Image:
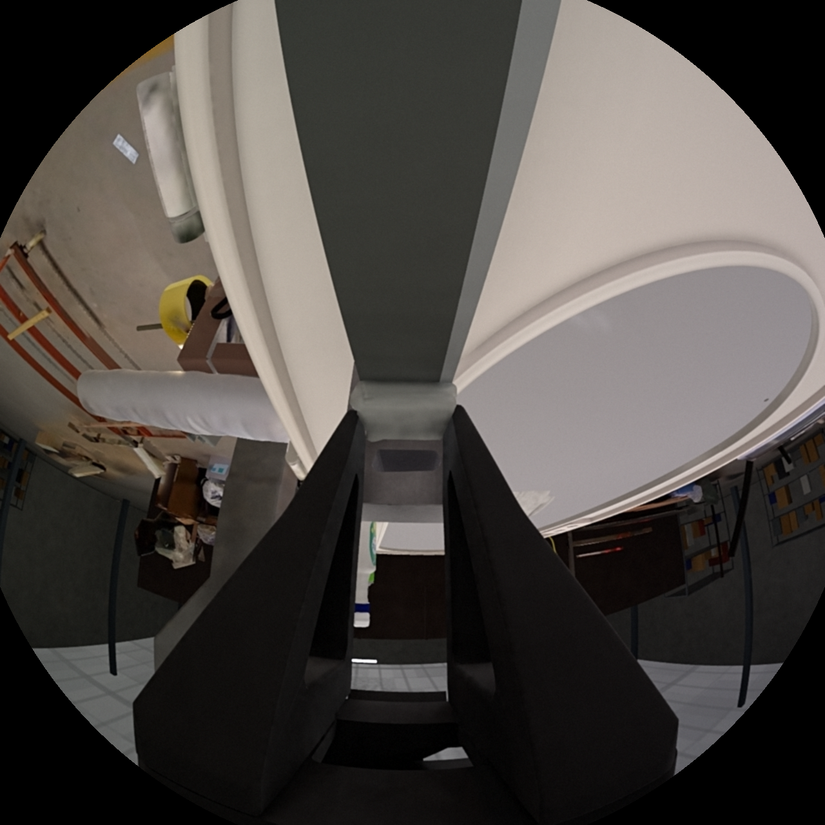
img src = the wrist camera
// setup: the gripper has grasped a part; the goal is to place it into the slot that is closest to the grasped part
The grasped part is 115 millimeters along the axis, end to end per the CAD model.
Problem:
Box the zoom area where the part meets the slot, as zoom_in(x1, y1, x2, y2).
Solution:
zoom_in(160, 60, 640, 540)
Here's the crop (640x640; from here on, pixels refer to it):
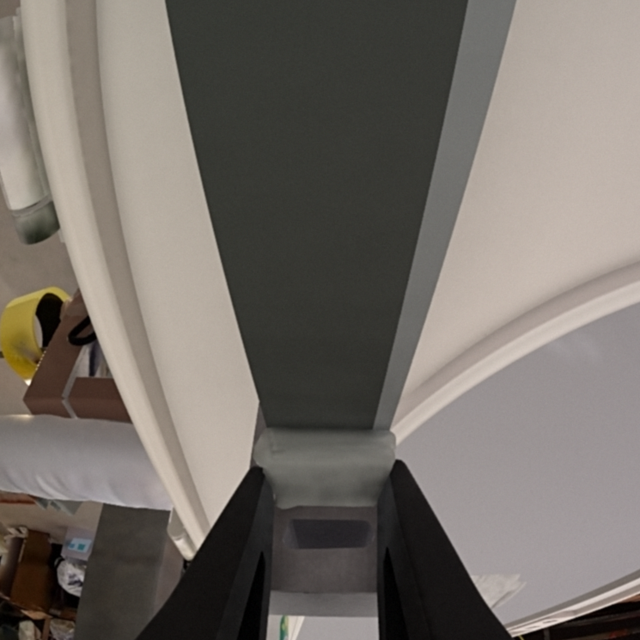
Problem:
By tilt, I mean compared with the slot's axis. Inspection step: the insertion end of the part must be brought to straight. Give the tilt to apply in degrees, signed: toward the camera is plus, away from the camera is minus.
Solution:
10°
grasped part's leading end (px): (327, 496)
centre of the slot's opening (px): (328, 534)
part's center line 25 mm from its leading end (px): (328, 451)
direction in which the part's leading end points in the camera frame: [-0.03, 0.34, 0.94]
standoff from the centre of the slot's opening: 24 mm
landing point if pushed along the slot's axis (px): (328, 535)
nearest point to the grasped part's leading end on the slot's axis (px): (327, 495)
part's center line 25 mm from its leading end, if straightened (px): (325, 427)
